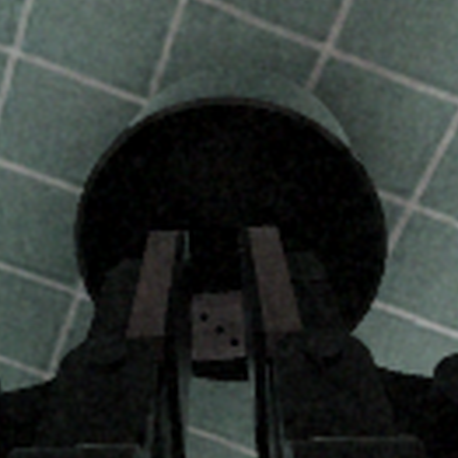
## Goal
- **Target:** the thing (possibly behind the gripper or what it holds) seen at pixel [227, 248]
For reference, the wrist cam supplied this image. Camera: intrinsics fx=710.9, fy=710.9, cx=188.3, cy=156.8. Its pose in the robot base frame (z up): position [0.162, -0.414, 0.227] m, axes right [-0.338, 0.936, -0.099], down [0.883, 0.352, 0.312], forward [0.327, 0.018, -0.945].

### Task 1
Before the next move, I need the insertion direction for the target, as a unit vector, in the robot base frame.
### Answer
[0.00, 0.00, -1.00]
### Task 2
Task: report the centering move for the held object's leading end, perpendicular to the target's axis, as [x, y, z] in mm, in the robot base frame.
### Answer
[0.2, 0.2, 0.0]
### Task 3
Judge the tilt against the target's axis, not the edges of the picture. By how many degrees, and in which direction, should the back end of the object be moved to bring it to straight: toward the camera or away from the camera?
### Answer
24°, away from the camera
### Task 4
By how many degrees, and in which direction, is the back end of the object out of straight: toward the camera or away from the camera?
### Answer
24°, toward the camera
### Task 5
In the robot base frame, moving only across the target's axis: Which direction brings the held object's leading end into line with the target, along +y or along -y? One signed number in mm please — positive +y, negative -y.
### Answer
0
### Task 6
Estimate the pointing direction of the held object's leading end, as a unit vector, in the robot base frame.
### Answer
[0.39, 0.09, -0.92]
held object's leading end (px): (219, 320)
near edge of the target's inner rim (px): (243, 104)
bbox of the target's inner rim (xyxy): [82, 103, 379, 375]
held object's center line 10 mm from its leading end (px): (219, 328)
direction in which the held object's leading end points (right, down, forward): [0.04, 0.09, 0.99]
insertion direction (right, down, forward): [0.10, -0.31, 0.94]
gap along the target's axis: 34 mm
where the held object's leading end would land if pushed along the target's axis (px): (227, 247)
